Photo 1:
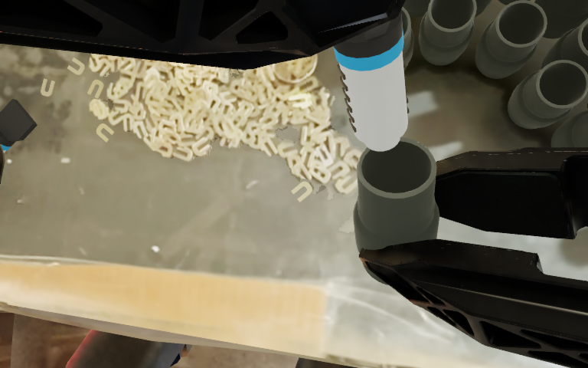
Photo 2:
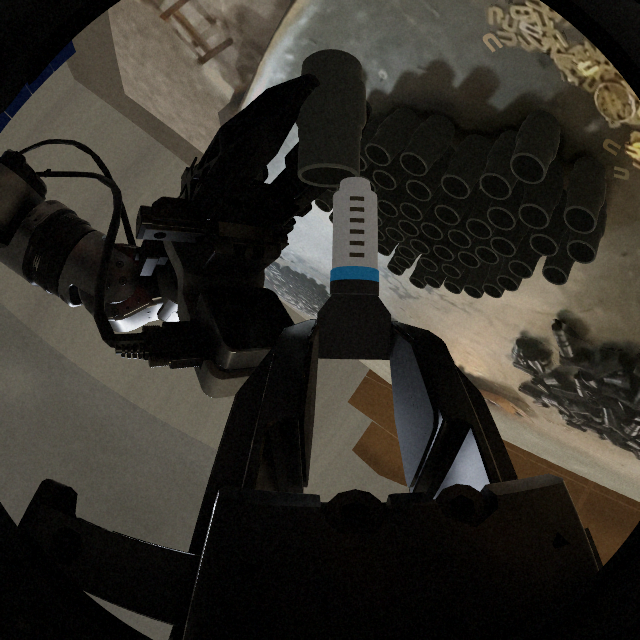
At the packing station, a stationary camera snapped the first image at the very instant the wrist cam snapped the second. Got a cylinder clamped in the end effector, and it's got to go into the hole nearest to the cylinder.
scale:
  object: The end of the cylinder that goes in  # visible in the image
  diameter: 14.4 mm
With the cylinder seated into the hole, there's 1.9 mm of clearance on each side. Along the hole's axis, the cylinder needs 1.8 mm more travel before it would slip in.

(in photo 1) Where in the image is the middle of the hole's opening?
(396, 164)
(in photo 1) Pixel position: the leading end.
(381, 137)
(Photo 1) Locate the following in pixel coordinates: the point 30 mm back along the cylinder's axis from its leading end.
(369, 49)
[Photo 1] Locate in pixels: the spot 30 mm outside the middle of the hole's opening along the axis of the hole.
(394, 77)
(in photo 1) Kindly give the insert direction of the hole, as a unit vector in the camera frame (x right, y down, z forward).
[0.17, 0.61, 0.78]
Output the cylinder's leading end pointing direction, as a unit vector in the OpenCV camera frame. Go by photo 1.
[0.24, 0.59, 0.77]
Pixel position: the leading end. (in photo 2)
(355, 183)
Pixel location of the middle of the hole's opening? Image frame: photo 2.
(328, 177)
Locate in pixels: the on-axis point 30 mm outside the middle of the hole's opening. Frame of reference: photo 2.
(325, 264)
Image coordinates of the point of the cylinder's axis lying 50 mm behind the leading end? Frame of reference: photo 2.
(353, 333)
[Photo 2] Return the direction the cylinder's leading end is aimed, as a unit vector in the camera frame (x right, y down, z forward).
[0.02, -1.00, 0.01]
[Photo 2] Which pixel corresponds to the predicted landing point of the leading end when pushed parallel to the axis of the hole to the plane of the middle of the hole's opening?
(355, 178)
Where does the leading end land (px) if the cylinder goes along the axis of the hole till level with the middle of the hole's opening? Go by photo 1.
(382, 142)
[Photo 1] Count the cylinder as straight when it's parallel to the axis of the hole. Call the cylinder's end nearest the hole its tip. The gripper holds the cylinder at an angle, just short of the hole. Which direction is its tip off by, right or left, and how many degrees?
Right, 4 degrees
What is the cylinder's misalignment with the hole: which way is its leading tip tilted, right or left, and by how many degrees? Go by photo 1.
Right, 4 degrees
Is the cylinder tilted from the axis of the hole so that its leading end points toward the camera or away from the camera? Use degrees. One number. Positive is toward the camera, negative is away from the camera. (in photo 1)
-1
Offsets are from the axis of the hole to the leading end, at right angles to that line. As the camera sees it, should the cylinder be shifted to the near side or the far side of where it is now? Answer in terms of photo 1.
the near side
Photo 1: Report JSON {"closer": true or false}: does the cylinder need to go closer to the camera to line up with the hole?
{"closer": true}
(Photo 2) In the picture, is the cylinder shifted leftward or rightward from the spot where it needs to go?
It's shifted rightward.
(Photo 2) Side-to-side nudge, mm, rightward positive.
-9 mm
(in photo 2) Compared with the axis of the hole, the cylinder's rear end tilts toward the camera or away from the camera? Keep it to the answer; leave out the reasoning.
Toward
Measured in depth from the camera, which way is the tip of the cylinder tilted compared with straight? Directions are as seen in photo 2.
Away from the camera
